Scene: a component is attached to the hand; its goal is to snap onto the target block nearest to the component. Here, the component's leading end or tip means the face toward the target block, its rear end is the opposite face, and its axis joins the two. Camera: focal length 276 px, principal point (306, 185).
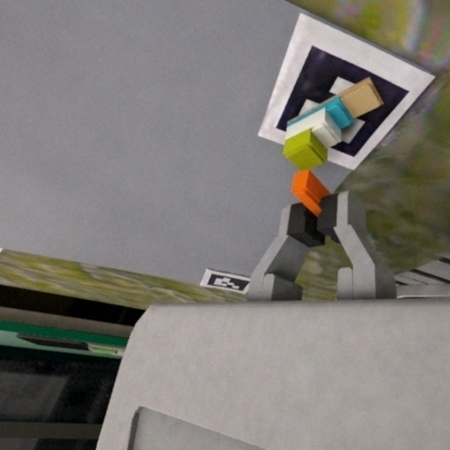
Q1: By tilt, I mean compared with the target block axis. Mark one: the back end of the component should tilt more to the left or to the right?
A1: right

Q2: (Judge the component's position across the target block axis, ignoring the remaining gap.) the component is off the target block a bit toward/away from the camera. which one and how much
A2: away, 7 mm

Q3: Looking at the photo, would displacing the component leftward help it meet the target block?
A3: Yes
